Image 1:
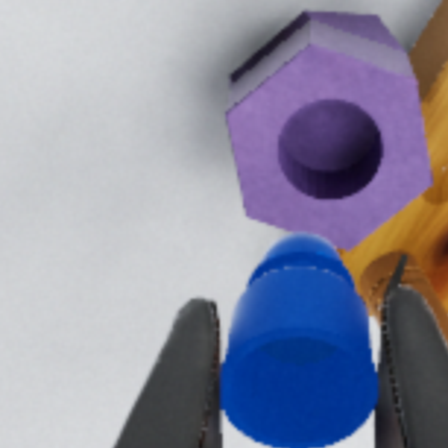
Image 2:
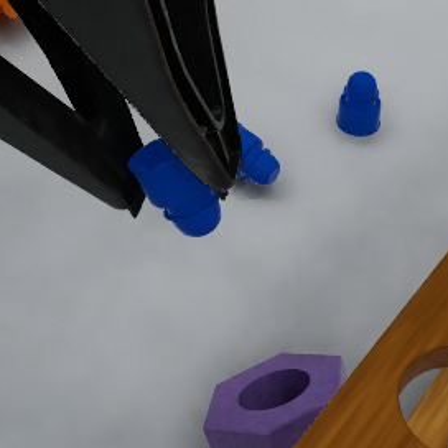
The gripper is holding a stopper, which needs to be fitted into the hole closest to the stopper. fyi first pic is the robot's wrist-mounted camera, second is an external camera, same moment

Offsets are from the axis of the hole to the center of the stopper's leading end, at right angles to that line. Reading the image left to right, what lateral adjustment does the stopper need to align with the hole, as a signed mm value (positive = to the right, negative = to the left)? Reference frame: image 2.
+2.8 mm

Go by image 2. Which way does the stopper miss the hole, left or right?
left

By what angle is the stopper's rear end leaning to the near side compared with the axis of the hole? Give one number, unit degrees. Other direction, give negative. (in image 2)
+11

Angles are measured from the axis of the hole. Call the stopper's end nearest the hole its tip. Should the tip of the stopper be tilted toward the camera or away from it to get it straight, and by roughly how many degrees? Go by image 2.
Toward the camera, 11°

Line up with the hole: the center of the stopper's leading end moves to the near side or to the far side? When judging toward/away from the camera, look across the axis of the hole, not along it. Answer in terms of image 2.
near side

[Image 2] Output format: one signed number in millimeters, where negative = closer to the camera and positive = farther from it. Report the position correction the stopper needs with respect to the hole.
-4.5
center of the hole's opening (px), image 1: (330, 149)
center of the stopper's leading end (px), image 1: (301, 256)
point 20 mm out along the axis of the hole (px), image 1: (333, 202)
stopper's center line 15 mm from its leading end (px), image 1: (299, 353)
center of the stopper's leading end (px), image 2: (203, 228)
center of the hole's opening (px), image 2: (274, 389)
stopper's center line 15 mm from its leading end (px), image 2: (175, 170)
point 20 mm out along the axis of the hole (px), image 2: (248, 315)
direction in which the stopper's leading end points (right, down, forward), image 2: [0.27, 0.77, 0.57]
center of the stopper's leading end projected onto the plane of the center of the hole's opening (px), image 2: (260, 384)
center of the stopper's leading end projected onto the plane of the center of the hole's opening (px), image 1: (303, 133)
